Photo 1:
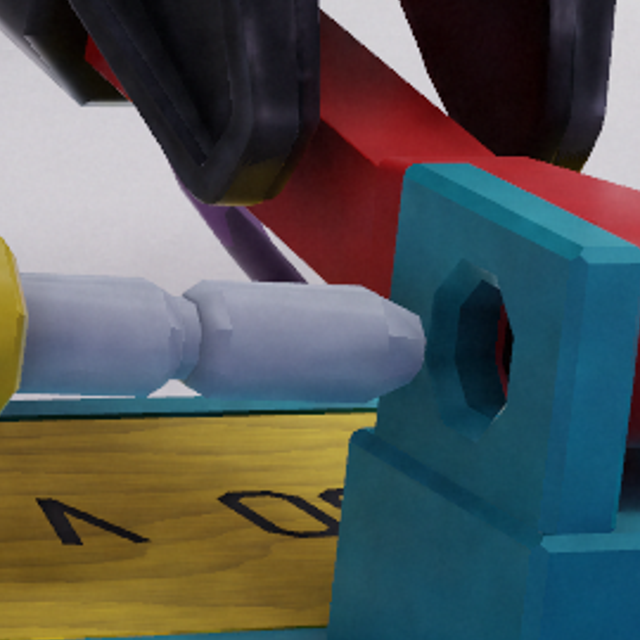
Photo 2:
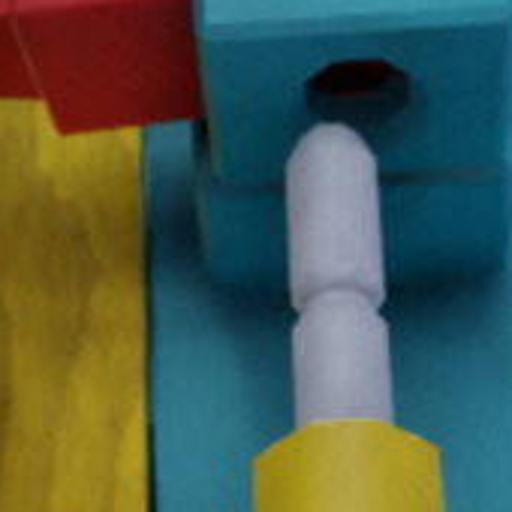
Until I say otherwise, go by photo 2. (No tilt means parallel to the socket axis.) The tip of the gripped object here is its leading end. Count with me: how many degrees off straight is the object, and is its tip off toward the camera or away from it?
3 degrees, away from the camera.
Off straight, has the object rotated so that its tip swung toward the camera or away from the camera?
Away from the camera
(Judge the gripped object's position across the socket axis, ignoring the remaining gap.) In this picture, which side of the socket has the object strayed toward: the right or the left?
It has strayed toward the left.
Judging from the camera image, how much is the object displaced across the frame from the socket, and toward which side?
2.9 mm toward the left
